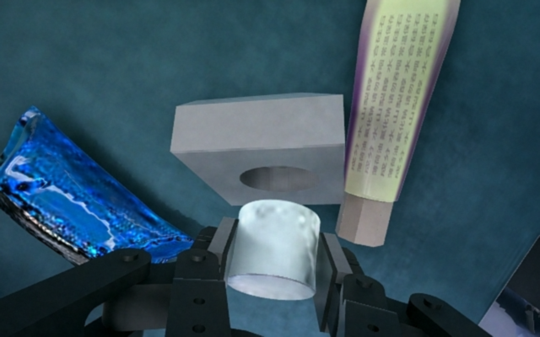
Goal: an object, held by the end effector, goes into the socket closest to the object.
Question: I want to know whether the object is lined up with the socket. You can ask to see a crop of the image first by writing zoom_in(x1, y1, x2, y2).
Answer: zoom_in(160, 110, 370, 320)
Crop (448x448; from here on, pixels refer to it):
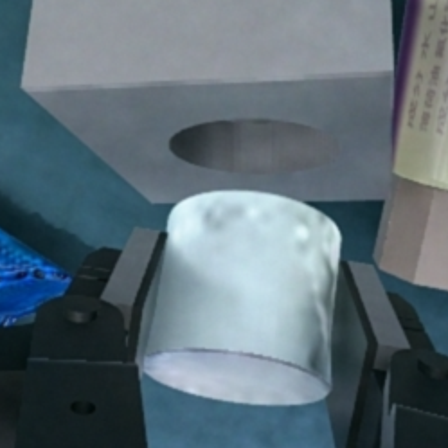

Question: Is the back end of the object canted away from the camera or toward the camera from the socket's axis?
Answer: Toward

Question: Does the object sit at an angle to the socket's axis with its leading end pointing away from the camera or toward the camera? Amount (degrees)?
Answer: 13 degrees away

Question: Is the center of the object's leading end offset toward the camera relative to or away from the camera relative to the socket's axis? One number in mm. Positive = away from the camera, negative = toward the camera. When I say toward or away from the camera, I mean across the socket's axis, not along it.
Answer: -0.4

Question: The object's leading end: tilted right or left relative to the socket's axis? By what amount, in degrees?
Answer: 5 degrees right

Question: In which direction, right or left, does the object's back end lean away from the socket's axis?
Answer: Left

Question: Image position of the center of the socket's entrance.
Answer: (254, 149)

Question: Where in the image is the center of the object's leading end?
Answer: (254, 229)

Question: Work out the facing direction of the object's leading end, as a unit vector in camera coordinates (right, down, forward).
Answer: [0.13, -0.84, 0.53]

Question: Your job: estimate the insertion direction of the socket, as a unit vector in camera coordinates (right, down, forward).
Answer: [0.03, -0.94, 0.34]

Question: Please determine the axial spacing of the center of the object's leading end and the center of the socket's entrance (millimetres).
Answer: 17.1

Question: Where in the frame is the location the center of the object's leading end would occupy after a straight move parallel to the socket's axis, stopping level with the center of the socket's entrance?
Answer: (256, 148)
